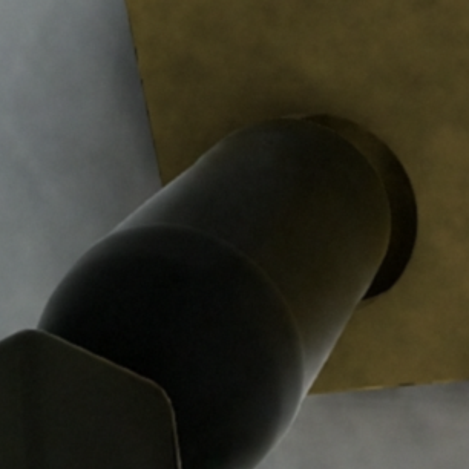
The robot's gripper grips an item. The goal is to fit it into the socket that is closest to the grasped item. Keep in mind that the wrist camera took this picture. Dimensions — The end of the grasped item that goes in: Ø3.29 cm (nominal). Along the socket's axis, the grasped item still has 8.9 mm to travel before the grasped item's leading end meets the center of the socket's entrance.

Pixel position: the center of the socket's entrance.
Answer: (311, 214)
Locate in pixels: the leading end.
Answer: (292, 209)
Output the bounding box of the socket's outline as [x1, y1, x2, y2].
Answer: [214, 113, 417, 316]
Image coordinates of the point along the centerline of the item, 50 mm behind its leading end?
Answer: (193, 327)
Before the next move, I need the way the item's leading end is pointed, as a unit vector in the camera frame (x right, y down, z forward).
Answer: [0.50, -0.24, 0.83]
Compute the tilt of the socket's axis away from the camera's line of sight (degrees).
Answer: 13°
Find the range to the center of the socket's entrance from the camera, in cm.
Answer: 20.5 cm
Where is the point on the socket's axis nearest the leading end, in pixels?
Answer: (300, 218)
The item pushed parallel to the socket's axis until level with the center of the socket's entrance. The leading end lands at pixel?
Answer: (304, 206)
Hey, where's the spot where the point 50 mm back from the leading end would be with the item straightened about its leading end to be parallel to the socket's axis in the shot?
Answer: (200, 236)
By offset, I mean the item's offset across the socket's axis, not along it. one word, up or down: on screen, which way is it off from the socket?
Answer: up
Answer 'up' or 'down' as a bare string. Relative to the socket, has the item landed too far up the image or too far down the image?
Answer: up
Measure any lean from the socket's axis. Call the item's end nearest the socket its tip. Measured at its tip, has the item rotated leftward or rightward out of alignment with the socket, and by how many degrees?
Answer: Rightward, 2°
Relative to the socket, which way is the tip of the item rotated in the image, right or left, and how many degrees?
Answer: Right, 2 degrees
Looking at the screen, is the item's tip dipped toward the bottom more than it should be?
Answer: No
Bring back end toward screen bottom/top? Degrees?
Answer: Toward screen top, 14°
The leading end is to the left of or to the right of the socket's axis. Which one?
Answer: left
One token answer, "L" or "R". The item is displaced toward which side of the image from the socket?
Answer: L
